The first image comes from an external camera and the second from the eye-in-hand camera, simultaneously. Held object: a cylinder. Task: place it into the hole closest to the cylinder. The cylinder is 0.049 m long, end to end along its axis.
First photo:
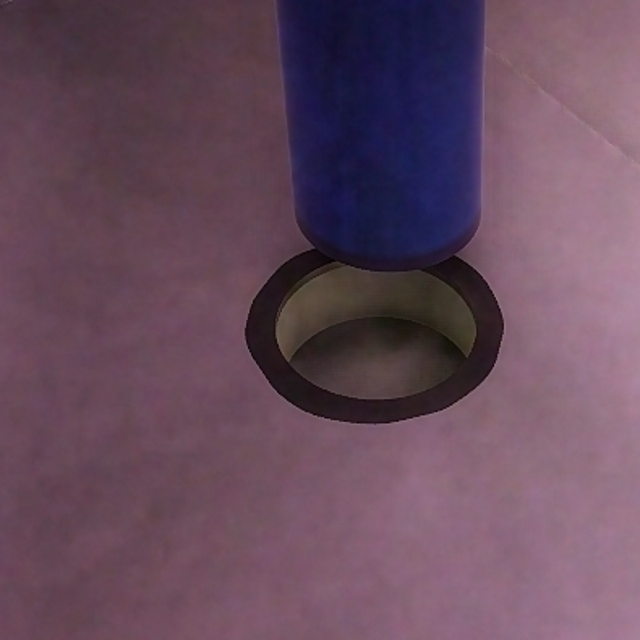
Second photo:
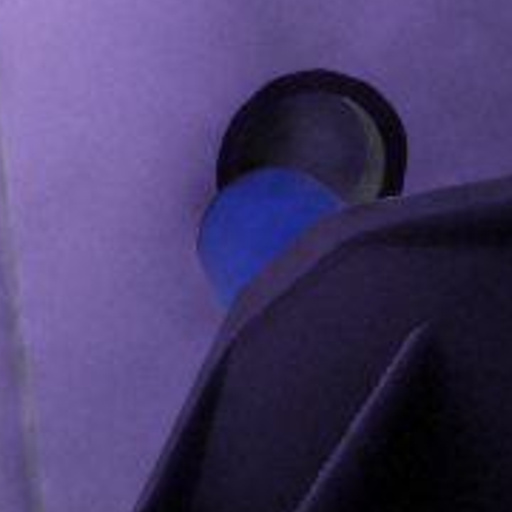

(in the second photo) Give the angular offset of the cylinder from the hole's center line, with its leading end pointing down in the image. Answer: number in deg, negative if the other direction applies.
-0.1
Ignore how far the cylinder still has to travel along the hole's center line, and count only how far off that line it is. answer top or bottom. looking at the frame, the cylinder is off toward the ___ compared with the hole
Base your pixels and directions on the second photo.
bottom
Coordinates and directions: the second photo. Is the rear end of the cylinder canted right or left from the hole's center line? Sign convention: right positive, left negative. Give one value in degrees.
0.1
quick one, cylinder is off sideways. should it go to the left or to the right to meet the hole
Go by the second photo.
to the right
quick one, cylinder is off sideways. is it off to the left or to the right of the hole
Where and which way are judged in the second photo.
to the left
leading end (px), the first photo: (388, 210)
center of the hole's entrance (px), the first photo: (376, 325)
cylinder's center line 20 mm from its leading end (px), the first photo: (381, 24)
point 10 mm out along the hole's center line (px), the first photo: (373, 242)
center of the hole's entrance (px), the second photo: (314, 167)
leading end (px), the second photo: (271, 239)
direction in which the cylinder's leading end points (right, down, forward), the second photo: [-0.32, -0.16, 0.93]
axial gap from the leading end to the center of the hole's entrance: 5.2 mm
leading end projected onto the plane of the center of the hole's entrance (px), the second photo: (261, 227)
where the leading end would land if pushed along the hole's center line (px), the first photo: (390, 253)
